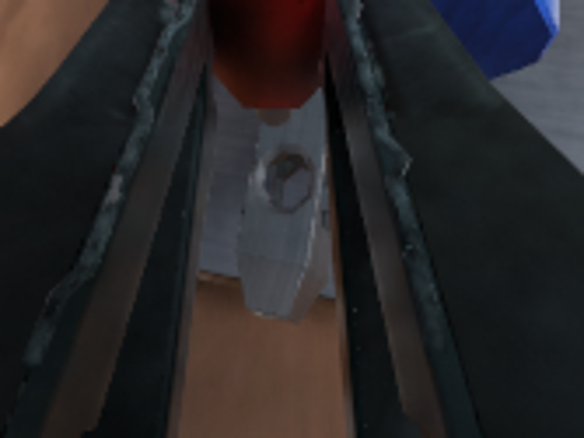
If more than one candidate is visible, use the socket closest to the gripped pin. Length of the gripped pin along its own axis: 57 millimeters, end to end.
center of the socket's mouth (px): (285, 177)
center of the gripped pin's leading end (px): (274, 118)
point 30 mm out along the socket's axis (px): (212, 109)
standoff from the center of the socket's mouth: 10.5 mm
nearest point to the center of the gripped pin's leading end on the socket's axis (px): (262, 156)
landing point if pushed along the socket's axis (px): (296, 141)
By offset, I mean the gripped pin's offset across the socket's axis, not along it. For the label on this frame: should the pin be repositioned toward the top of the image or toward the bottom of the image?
Bottom
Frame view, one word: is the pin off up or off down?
up
